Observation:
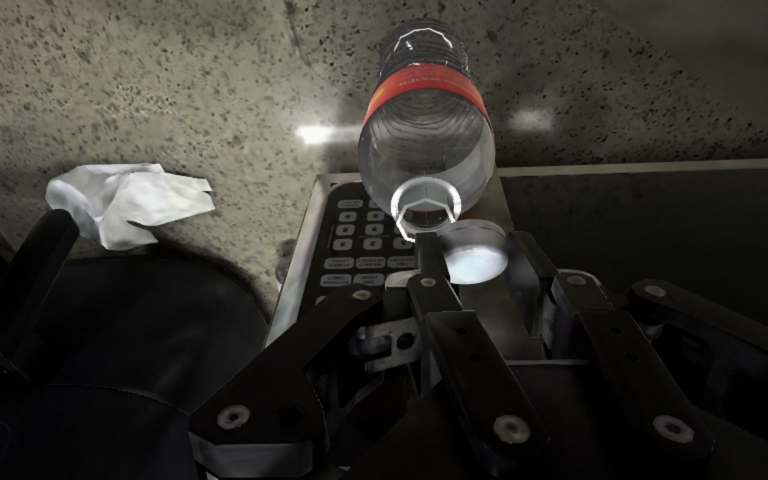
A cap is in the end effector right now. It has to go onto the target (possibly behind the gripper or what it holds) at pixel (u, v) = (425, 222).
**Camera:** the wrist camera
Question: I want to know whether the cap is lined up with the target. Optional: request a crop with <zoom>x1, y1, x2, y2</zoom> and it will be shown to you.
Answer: <zoom>340, 110, 580, 350</zoom>
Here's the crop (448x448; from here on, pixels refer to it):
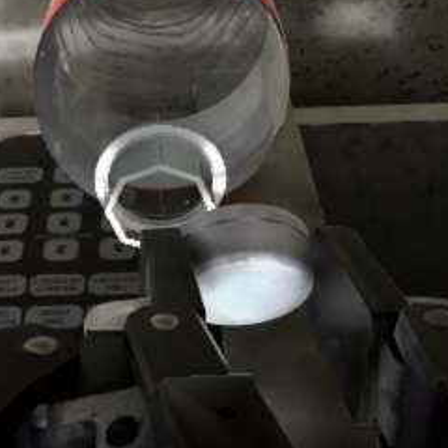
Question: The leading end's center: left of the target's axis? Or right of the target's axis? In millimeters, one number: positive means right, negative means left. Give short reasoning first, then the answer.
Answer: Leading end at (237, 243), target at (159, 210)
Gap along the axis ≈ 10.0 mm
Pushed straight on, it lands at (232, 213)
Its miss has a component of 72.5 px right
Scale that way ≈ 4.83 px/mm
Offset = 72.5 / 4.83 = 15.0 mm
Answer: 15.0
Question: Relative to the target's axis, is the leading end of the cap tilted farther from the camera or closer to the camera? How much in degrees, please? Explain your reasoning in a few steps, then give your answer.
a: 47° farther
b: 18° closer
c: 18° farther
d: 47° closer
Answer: If it were straight, the cap would be seen about 39° from end-on
It's seen about 57° from end-on
Its rear end leans 57 - 39 = 18° farther from the camera, so its leading end points closer to the camera
Answer: b
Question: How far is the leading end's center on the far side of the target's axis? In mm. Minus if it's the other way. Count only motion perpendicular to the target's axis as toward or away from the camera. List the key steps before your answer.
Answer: Leading end at (237, 243), target at (159, 210)
Gap along the axis ≈ 10.0 mm
Pushed straight on, it lands at (232, 213)
Its miss has a component of 9.8 px farther from the camera
Scale that way ≈ 3.82 px/mm
Offset = 9.8 / 3.82 = 2.6 mm
Answer: 2.6
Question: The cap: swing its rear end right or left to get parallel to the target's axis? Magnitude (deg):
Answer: left, 1°
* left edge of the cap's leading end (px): (166, 251)
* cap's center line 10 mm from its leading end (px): (243, 286)
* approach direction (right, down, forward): [0.05, -0.63, 0.78]
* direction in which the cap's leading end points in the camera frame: [-0.02, -0.83, 0.56]
